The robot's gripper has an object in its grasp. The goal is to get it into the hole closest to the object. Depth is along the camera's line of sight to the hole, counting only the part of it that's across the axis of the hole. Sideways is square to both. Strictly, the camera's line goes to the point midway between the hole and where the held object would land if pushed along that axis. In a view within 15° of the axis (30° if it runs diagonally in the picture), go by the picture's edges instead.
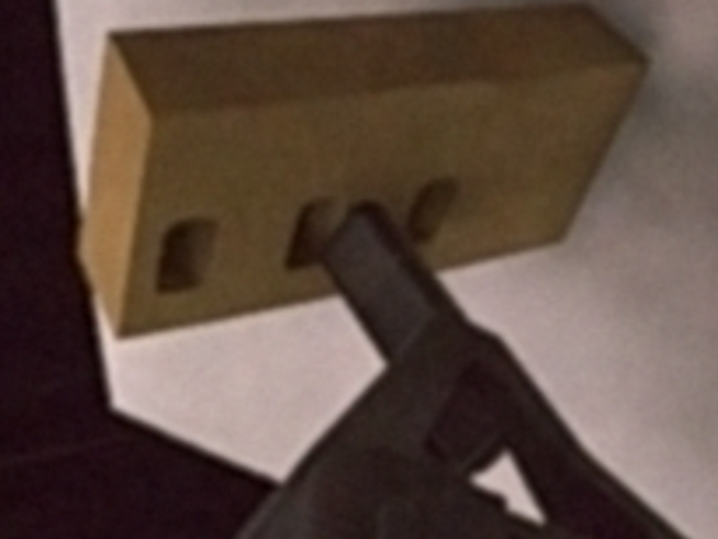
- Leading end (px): [348, 229]
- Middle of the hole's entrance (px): [314, 234]
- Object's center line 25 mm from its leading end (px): [408, 315]
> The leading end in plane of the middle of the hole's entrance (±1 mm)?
Yes
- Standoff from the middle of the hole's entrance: 0.2 mm
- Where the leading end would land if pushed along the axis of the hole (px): [347, 228]
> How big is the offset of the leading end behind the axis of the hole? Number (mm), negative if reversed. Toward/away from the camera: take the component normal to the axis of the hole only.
4.6
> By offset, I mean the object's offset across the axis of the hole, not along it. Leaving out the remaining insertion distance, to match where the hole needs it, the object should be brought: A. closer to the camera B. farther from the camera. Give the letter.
A
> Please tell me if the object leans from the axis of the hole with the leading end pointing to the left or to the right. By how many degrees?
0°
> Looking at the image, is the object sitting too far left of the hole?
No
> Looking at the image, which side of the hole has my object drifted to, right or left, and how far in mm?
Right, 6.4 mm
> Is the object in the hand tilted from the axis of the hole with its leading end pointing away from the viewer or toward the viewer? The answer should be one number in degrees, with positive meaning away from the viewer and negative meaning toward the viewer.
0
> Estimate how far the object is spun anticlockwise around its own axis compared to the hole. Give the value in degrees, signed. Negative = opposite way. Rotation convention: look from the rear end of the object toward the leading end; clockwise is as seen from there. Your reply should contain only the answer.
-26
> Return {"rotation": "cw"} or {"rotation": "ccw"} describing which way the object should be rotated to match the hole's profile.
{"rotation": "ccw"}
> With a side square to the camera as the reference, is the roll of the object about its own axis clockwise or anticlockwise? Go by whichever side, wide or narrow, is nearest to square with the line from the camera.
Anticlockwise
